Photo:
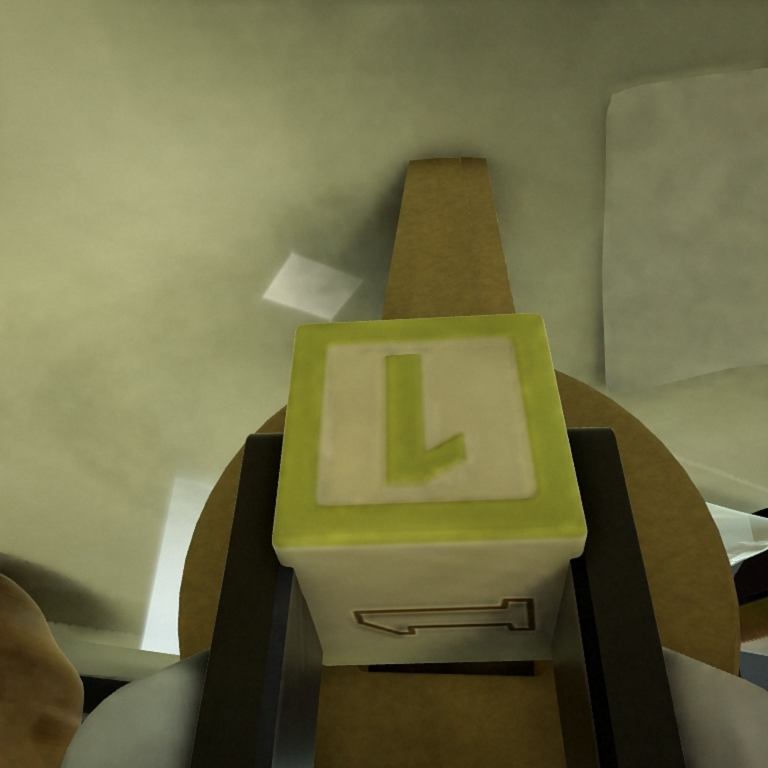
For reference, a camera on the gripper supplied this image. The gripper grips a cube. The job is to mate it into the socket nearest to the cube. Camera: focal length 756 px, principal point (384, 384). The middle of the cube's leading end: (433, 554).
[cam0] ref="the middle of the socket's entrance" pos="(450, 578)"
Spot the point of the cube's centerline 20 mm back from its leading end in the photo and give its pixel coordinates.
(430, 466)
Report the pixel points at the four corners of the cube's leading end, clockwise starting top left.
(330, 467), (528, 459), (561, 662), (319, 669)
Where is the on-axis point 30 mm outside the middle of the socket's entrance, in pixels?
(450, 516)
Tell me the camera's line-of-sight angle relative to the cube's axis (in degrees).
29 degrees
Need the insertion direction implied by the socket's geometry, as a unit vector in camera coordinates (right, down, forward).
[0.07, 0.52, 0.85]
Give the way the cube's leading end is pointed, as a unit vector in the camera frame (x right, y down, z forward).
[0.07, 0.67, 0.74]
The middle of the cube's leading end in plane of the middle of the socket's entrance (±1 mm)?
No
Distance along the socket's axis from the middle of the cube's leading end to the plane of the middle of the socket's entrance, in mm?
34.9 mm
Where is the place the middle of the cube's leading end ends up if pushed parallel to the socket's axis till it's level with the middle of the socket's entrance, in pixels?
(437, 619)
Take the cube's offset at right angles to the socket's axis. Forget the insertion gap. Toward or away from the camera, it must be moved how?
Away from the camera
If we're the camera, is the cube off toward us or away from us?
toward us
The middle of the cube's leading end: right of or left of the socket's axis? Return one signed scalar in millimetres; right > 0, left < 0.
-2.5
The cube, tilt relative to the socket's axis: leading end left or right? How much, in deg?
0 degrees
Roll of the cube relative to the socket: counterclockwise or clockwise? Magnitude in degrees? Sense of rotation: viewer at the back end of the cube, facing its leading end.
Counterclockwise, 3 degrees
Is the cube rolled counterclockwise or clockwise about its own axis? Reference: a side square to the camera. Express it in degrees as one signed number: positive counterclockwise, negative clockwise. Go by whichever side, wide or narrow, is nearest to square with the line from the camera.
1
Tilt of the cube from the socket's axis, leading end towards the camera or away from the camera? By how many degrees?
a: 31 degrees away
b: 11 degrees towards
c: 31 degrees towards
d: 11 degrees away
b
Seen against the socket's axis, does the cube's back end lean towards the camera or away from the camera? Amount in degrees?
Away, 11 degrees
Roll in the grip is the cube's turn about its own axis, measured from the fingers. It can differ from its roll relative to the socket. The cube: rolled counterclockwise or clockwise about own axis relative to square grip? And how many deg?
Counterclockwise, 2 degrees
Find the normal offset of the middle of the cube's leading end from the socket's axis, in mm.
7.6 mm
